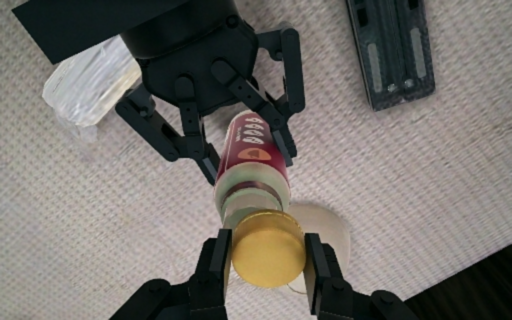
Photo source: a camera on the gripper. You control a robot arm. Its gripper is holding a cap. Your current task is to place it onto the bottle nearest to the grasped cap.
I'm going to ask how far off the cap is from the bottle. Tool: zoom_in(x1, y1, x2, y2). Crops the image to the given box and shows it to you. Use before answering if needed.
zoom_in(180, 160, 330, 310)
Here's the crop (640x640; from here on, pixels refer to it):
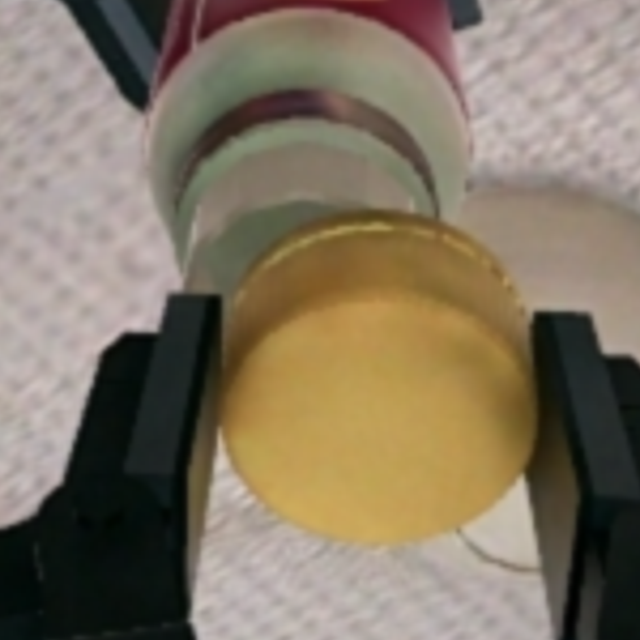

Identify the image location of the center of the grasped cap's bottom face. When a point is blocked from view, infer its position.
(377, 336)

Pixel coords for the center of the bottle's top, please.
(304, 298)

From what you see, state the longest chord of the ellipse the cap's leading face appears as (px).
302 px

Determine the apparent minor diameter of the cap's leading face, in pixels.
244 px

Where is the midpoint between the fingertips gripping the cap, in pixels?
(375, 389)

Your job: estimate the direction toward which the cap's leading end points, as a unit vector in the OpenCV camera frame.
[0.03, -0.42, 0.91]

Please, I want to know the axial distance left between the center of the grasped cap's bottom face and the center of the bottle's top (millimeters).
8.5 mm

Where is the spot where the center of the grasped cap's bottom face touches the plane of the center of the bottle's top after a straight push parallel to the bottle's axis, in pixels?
(375, 297)

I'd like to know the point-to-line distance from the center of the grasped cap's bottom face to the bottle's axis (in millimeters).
9.7 mm
